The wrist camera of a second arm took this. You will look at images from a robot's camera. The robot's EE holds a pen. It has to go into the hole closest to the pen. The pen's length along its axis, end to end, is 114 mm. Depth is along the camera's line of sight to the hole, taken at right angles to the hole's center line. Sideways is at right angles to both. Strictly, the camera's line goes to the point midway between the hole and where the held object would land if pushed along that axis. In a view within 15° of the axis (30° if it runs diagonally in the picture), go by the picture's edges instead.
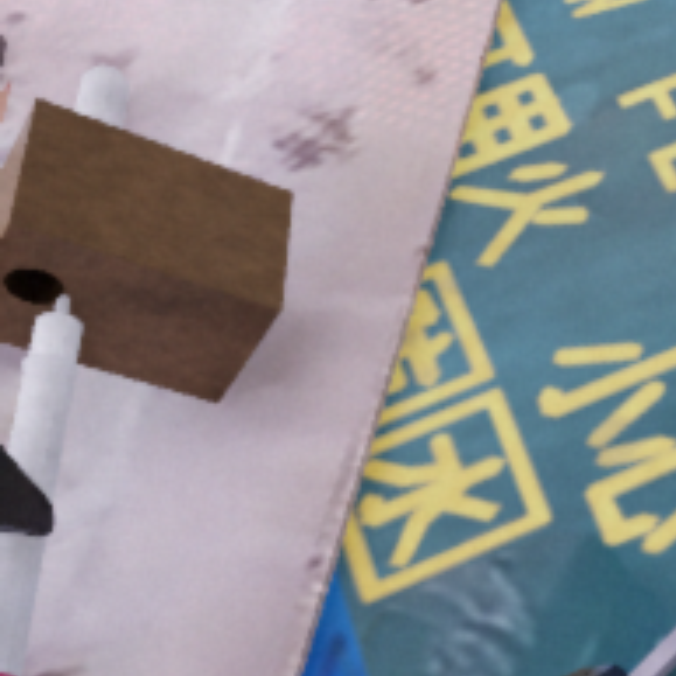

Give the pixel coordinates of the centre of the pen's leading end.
(64, 296)
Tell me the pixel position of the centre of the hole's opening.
(34, 286)
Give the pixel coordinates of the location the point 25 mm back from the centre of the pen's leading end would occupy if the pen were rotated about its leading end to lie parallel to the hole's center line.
(49, 374)
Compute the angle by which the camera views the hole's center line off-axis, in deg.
48
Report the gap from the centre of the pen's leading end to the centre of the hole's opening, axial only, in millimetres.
4
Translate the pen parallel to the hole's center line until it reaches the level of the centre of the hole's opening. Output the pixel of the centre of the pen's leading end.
(66, 284)
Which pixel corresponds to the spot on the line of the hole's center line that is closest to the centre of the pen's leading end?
(31, 297)
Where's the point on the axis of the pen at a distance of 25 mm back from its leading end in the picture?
(48, 381)
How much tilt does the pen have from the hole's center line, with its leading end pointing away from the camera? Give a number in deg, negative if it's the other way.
-6
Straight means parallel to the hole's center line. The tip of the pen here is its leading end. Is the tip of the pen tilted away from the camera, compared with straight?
No
